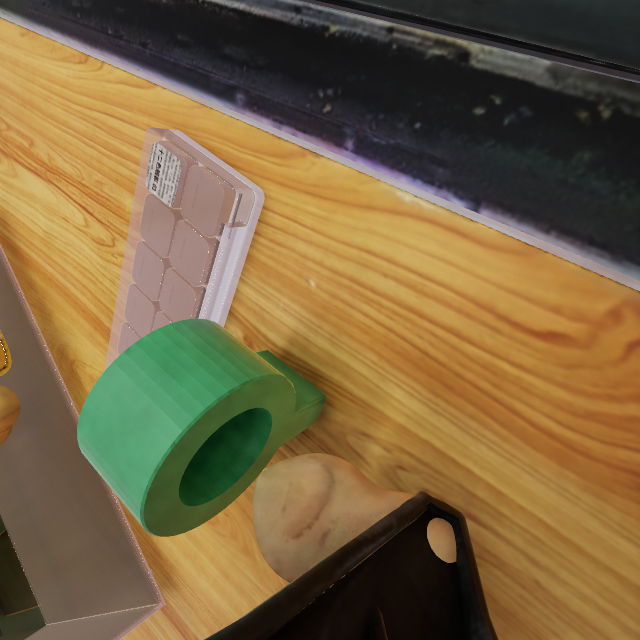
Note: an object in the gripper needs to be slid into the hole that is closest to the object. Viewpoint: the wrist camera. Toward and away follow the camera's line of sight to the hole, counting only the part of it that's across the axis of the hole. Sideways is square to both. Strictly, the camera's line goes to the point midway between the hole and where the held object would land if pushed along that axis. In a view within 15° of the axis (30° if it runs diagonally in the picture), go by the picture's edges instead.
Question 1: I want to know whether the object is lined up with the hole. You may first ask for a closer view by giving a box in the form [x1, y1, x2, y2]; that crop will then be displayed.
[160, 340, 430, 610]
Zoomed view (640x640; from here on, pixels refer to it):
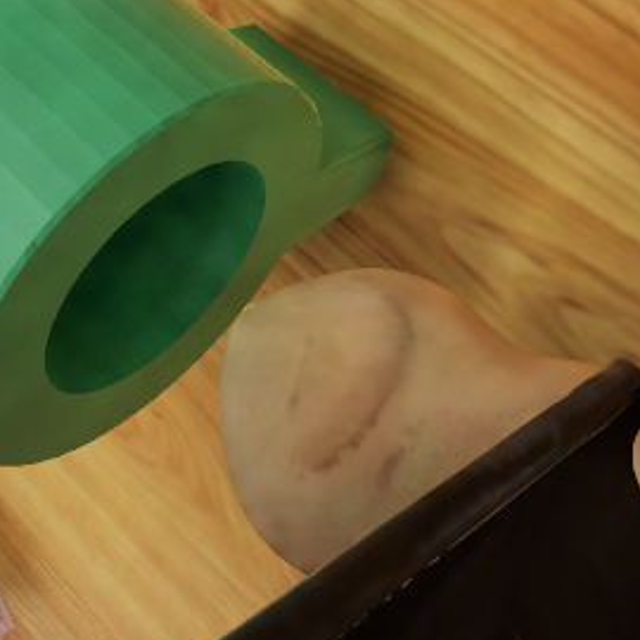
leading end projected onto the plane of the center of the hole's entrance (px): (175, 261)
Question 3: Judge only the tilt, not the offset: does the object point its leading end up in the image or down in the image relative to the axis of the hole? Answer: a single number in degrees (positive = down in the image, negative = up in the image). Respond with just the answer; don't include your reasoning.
6.3
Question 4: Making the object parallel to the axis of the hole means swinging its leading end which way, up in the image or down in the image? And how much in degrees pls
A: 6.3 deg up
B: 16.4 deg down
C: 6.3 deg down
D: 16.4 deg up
A
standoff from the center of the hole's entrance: 10.6 mm
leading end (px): (238, 321)
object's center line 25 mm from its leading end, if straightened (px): (404, 479)
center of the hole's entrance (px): (163, 277)
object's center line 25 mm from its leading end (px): (423, 460)
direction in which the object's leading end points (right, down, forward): [-0.82, -0.49, 0.30]
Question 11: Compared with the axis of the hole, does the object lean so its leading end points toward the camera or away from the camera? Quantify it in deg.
toward, 7.5 deg
